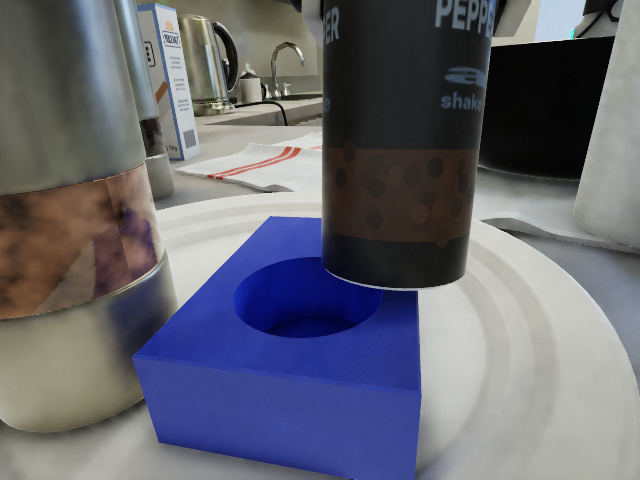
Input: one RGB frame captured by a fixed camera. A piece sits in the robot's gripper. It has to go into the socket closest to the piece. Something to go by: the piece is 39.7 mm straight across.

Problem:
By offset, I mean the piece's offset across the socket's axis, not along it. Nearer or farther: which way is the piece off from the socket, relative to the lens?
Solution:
Farther

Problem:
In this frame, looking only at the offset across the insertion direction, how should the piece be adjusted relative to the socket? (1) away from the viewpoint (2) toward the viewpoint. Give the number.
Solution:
2

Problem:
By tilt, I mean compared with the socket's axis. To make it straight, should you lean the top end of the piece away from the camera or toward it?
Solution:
toward

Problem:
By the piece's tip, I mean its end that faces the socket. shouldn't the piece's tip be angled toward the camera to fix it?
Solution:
no

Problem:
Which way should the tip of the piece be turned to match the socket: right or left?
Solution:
Right

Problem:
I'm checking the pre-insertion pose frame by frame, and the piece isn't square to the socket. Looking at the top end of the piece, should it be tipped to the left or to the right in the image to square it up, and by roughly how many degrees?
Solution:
To the left, about 2°

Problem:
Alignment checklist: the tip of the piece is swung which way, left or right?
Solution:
left

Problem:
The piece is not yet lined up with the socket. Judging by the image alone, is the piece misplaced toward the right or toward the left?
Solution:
Toward the right

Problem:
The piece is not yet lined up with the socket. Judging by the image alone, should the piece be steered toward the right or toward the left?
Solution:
Toward the left
